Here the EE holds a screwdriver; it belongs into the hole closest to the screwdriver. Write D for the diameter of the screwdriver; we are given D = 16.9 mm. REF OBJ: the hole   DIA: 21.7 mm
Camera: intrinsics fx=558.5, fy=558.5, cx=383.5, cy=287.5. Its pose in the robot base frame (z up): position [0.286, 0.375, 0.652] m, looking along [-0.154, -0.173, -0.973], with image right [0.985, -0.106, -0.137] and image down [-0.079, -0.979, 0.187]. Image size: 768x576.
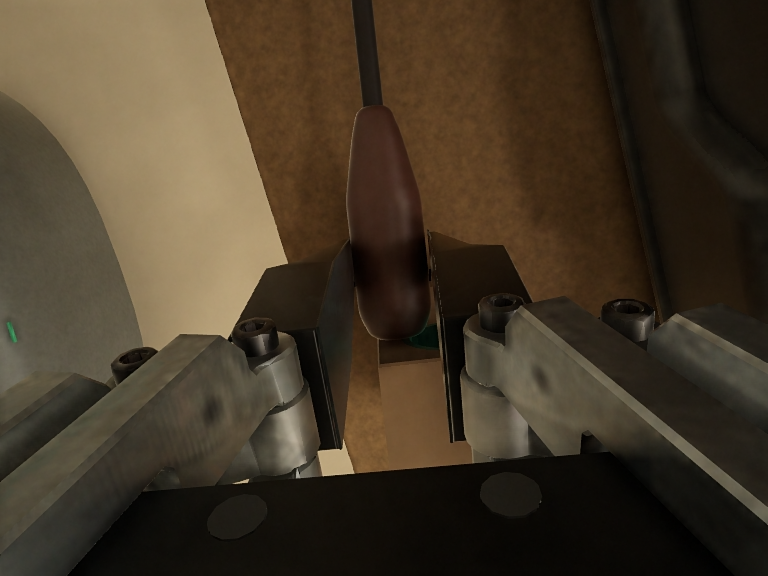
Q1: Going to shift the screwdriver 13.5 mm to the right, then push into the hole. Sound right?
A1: No. Tilt the screwdriver's back end 3 degrees toward the viewer, pivoting on its leading end. Then make that move, and guide it straight in.
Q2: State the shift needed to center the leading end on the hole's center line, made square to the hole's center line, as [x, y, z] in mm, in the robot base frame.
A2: [13.5, 0.0, -0.2]
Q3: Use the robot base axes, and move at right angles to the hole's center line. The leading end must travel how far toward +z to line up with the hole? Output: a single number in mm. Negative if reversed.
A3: -0.2
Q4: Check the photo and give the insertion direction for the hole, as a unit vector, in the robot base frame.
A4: [0.00, -1.00, 0.00]
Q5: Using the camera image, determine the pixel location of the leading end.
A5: [398, 335]
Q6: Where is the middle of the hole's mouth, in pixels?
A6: [456, 333]
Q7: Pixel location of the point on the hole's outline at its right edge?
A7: [504, 329]
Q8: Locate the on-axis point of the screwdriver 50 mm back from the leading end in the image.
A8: [374, 116]
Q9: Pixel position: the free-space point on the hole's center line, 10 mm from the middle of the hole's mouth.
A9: [452, 291]
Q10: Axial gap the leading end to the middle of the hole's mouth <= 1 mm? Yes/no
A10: yes
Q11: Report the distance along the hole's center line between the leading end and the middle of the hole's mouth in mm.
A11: 0.5 mm
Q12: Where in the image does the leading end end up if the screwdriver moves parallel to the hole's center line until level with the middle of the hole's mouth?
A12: [398, 337]
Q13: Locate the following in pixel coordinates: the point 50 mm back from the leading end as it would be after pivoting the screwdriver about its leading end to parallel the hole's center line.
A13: [374, 114]
